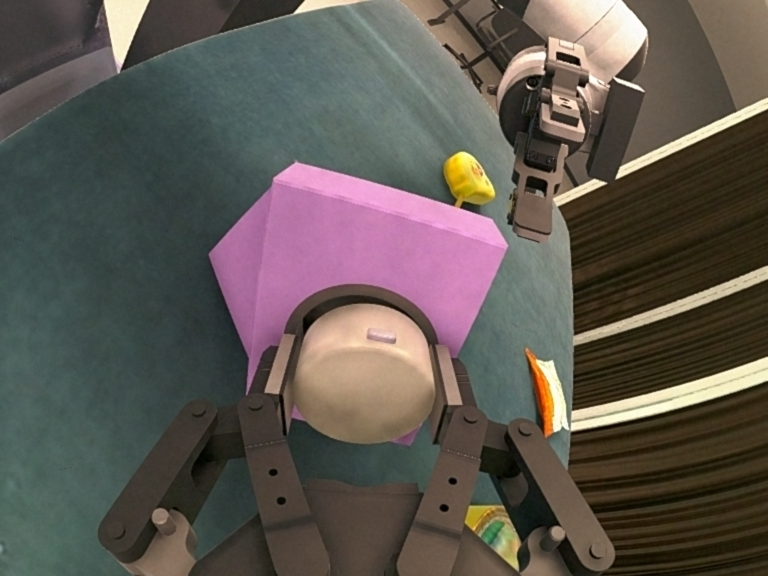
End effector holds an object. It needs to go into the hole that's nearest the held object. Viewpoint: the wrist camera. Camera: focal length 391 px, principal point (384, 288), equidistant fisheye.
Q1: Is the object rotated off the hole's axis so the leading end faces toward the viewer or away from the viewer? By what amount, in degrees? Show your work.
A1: If it were straight, the object would be seen about 39° from end-on
It's seen about 40° from end-on
Its tail end leans 40 - 39 = 1° away from the viewer, so its leading end points toward the viewer
Final answer: toward, 1°
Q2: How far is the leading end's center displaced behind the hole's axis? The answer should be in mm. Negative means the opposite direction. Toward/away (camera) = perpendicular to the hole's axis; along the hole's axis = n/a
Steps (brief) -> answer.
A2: Leading end at (364, 357), hole at (359, 353)
Gap along the axis ≈ 3.4 mm
Pushed straight in, it lands at (365, 352)
Its miss has a component of 2.3 px toward the viewer
Scale that way ≈ 1.79 px/mm
Offset = 2.3 / 1.79 = 1.3 mm
Final answer: -1.3
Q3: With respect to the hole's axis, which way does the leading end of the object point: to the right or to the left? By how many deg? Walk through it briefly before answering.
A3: Leading end at (364, 357)
20 mm back along its center line: (363, 389)
If it were straight, that would be at (360, 388)
The difference has a component of 3.8 px to the right
At about 2.59 px/mm, that's 3.8 / 2.59 = 1.5 mm
Its tail end leans asin(1.5 / 20) = 4° that way, so its leading end points to the left
Final answer: left, 4°
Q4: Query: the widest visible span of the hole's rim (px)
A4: 134 px
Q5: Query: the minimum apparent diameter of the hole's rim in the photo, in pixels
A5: 104 px
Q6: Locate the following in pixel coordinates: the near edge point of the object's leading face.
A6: (374, 303)
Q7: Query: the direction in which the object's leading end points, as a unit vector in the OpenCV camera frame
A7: [-0.02, -0.50, 0.87]
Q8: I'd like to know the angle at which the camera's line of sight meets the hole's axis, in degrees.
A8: 39°
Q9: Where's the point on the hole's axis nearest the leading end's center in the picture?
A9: (359, 358)
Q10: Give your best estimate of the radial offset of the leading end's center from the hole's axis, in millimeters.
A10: 2.7 mm
